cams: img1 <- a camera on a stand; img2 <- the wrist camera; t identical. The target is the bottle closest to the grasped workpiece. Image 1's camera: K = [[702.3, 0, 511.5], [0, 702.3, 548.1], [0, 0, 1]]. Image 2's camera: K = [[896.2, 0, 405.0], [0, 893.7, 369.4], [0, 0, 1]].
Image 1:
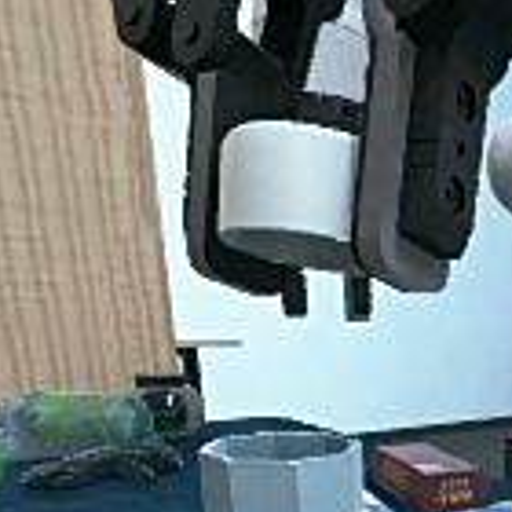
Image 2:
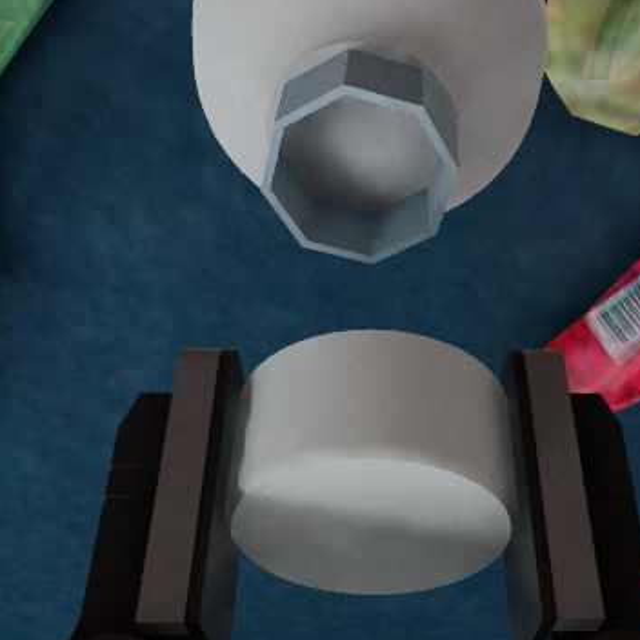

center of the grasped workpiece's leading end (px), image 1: (316, 254)
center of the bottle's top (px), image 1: (283, 445)
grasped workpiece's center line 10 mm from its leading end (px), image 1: (318, 200)
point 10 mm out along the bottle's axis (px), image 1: (279, 393)
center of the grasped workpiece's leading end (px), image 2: (374, 418)
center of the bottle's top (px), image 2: (358, 180)
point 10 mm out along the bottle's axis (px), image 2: (355, 214)
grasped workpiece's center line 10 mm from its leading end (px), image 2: (372, 481)
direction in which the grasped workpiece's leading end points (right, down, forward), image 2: [0.00, -0.78, 0.63]
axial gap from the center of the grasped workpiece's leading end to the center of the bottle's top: 35 mm
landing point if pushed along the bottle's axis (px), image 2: (381, 269)
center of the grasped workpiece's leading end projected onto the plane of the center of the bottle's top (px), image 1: (326, 431)

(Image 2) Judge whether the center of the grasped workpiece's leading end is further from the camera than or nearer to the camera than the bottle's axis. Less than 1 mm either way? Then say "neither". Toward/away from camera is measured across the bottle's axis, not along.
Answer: further

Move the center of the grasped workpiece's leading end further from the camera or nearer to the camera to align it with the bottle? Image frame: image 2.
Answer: nearer

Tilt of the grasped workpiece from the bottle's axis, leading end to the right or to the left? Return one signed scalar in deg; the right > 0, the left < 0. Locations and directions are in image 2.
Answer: -1.4

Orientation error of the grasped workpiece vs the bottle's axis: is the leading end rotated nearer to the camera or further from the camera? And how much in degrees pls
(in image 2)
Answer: 10.6 degrees nearer

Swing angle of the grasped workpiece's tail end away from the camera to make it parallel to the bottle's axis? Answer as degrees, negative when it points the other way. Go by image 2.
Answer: -10.6
